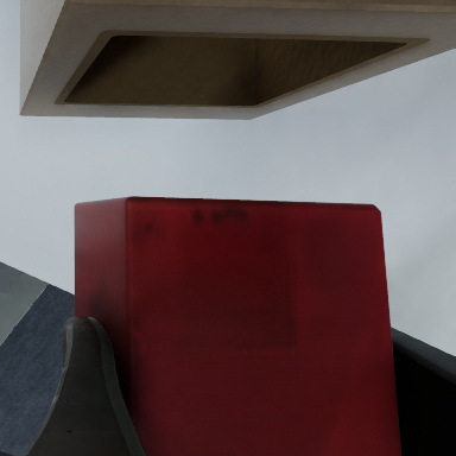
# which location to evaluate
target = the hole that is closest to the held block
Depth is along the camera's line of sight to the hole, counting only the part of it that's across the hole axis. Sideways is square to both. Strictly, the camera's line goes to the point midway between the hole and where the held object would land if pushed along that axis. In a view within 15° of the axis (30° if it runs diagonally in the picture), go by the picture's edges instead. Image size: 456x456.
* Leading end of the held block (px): (201, 200)
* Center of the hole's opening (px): (200, 79)
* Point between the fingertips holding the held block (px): (211, 352)
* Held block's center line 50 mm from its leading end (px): (206, 426)
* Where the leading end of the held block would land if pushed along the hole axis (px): (200, 84)
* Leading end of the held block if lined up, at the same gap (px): (201, 200)

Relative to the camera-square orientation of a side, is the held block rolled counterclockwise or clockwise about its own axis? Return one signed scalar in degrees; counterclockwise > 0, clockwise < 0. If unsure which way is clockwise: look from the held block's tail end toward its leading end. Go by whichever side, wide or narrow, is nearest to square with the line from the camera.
-23.7

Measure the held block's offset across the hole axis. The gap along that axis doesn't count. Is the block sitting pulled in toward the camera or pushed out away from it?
Pushed out away from the camera, 4.7 mm.
